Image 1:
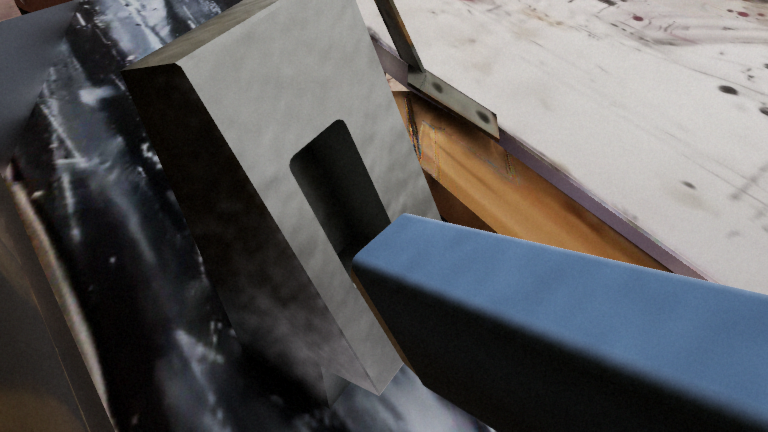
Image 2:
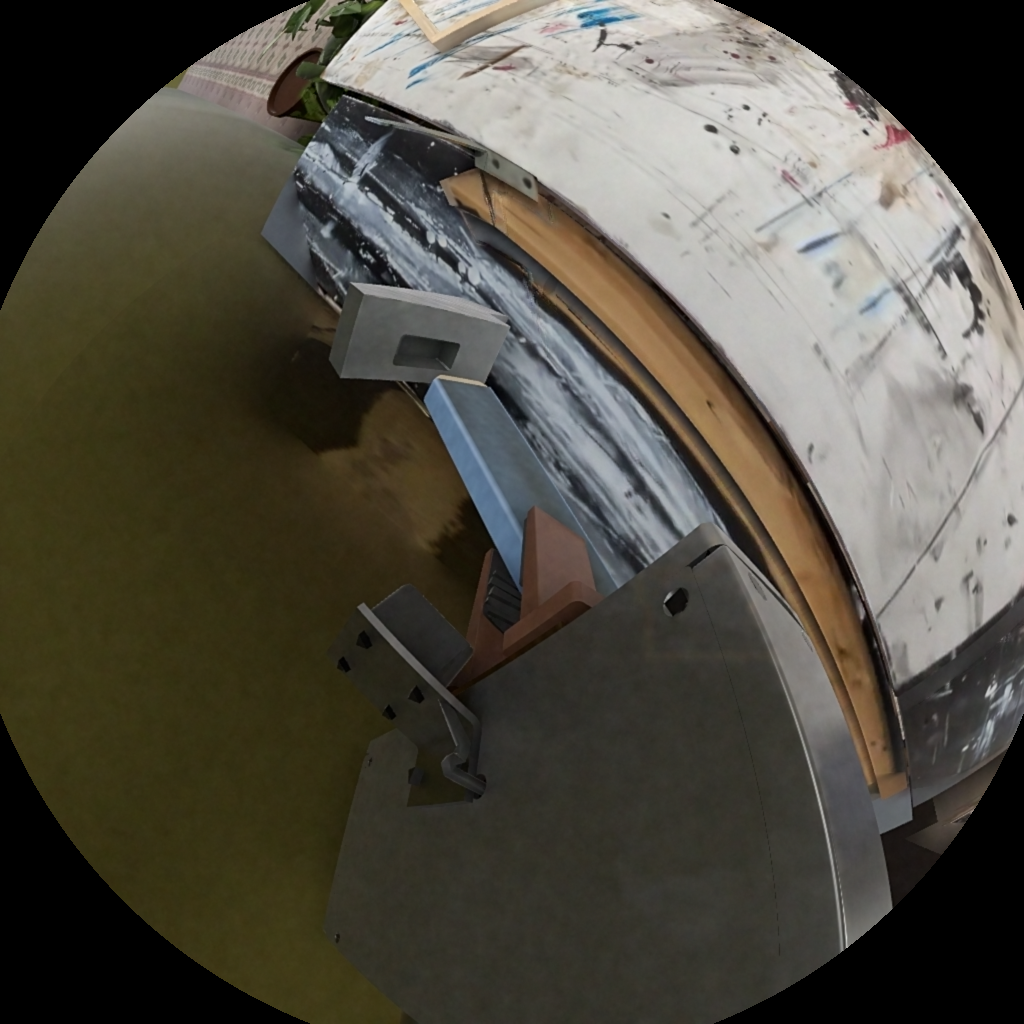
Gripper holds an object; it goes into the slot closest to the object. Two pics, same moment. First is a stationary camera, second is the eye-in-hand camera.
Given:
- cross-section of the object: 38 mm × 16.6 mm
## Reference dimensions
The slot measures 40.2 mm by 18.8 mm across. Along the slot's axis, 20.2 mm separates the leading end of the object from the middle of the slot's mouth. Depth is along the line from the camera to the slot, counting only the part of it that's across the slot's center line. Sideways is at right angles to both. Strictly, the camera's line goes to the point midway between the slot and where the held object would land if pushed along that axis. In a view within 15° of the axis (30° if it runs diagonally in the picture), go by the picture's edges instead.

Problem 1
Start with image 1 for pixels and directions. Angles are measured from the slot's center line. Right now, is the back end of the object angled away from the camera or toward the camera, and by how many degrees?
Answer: Toward the camera, 10 degrees
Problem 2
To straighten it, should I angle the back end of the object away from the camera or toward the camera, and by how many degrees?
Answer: Away from the camera, 10 degrees
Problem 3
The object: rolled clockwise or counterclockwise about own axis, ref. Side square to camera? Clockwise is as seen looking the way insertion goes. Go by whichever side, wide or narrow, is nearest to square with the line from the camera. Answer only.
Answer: clockwise
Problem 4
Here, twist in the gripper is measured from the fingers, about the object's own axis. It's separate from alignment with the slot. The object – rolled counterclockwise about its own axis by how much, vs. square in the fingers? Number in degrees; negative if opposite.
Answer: 9
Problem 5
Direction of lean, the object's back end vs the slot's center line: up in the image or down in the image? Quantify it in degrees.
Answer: down, 3°
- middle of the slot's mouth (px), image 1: x=350, y=208
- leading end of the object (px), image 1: x=403, y=298
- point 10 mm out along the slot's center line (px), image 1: x=380, y=213
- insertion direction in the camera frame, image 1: [-0.72, -0.13, 0.68]
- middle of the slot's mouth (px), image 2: x=427, y=353
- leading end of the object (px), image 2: x=455, y=389
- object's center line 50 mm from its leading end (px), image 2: x=491, y=451
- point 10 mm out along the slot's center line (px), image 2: x=435, y=360
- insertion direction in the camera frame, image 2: [-0.59, -0.67, 0.45]
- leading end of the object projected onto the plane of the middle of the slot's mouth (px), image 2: x=438, y=373
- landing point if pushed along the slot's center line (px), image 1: x=341, y=278
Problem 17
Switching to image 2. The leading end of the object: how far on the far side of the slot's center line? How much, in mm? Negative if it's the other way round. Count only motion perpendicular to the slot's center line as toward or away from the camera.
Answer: 16.6
